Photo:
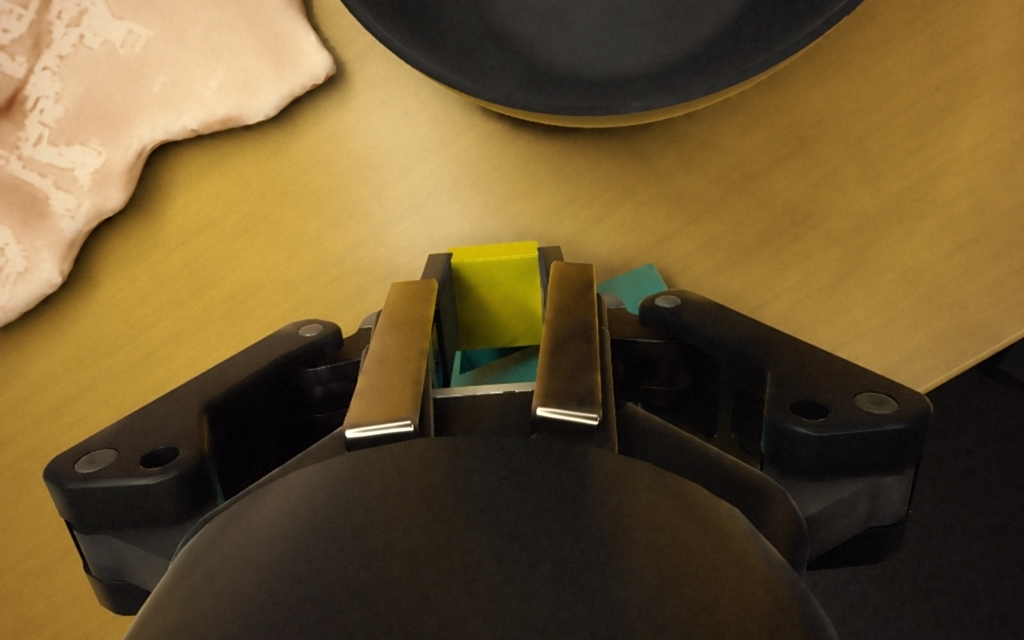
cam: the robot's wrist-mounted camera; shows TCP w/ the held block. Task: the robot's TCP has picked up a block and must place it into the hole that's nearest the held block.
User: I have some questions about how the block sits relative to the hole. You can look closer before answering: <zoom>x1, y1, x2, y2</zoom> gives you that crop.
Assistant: <zoom>400, 190, 660, 450</zoom>
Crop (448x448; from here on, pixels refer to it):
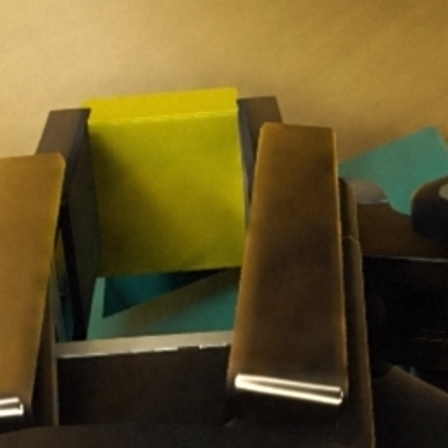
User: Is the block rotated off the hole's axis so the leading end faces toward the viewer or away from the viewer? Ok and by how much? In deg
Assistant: 2° toward
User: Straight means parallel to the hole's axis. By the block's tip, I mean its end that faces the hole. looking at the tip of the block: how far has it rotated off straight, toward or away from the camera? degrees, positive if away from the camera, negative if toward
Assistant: -2°
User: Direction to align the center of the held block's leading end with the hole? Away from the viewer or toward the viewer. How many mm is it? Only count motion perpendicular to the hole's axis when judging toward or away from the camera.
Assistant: 11.6 mm away
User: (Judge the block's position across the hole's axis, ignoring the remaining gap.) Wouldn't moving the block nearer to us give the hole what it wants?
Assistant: No
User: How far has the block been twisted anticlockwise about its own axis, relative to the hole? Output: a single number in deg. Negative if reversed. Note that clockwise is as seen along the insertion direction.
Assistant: 1
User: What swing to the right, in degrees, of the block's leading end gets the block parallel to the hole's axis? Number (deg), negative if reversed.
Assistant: 20
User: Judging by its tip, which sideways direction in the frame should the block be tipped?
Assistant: Right
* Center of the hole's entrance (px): (175, 264)
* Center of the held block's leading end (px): (173, 255)
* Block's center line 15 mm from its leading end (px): (165, 170)
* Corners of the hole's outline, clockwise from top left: (105, 270), (245, 213), (252, 259), (101, 319)
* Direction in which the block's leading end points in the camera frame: [0.08, 0.93, 0.35]
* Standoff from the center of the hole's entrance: 7.4 mm
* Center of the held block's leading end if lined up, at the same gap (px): (158, 231)
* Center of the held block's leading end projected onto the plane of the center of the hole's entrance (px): (191, 291)
